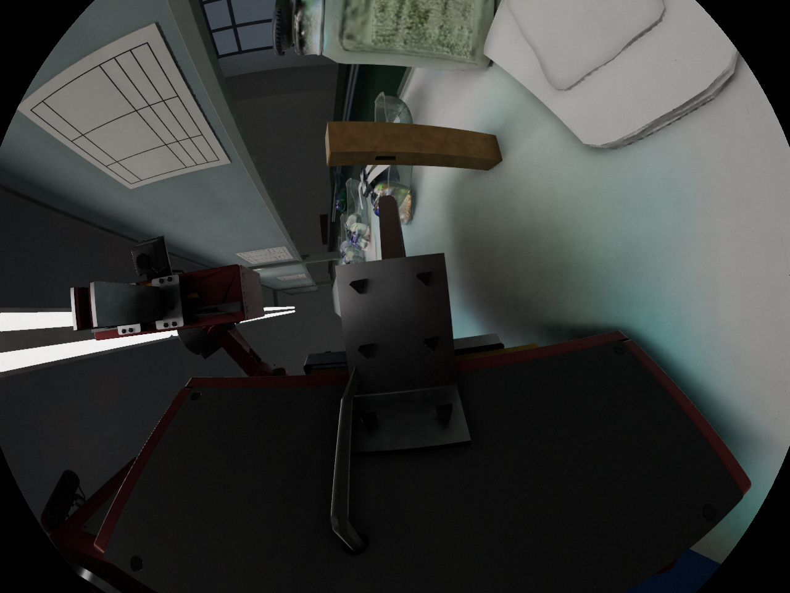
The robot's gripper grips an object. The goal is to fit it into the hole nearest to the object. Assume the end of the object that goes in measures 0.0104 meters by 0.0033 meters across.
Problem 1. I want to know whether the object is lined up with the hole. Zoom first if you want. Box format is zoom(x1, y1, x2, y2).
zoom(310, 150, 440, 280)
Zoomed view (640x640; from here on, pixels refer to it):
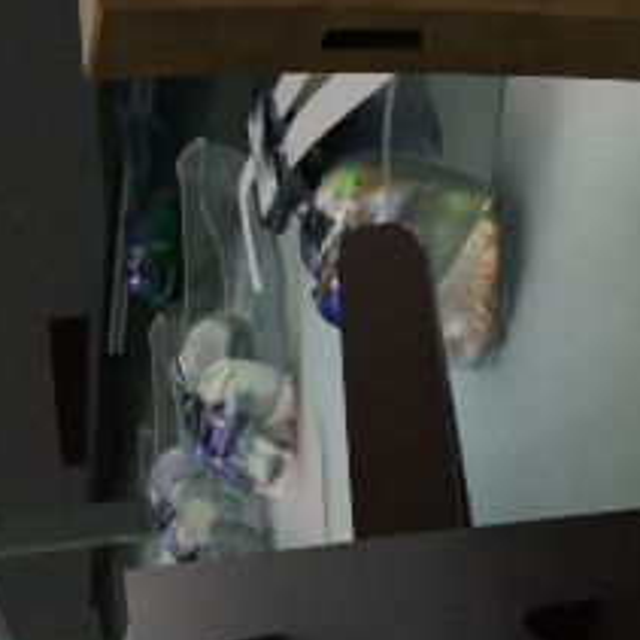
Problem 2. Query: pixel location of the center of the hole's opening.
(377, 39)
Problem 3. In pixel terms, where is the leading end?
(380, 223)
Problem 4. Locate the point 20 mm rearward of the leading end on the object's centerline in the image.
(402, 410)
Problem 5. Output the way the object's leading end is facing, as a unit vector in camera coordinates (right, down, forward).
[-0.11, -0.95, -0.29]
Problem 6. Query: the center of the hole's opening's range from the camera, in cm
15.2 cm
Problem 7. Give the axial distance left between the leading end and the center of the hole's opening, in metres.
0.0175
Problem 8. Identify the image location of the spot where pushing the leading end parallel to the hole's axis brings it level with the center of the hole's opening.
(360, 76)
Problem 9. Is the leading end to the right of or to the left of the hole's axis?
left
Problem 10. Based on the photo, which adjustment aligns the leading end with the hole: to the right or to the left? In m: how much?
0.0023 m right
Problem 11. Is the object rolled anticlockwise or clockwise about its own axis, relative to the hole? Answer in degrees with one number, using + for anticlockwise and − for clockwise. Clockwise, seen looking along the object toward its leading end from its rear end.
31
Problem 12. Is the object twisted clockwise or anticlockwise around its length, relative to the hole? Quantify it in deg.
31 deg anticlockwise
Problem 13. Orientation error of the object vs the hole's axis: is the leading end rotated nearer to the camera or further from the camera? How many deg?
17 deg nearer
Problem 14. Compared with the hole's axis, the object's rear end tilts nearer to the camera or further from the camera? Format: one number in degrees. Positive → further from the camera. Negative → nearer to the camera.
17
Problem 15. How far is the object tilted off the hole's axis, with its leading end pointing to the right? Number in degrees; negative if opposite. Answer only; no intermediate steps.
1
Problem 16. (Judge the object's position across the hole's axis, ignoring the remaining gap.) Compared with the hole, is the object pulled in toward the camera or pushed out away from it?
Pushed out
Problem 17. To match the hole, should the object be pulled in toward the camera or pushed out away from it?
Pulled in
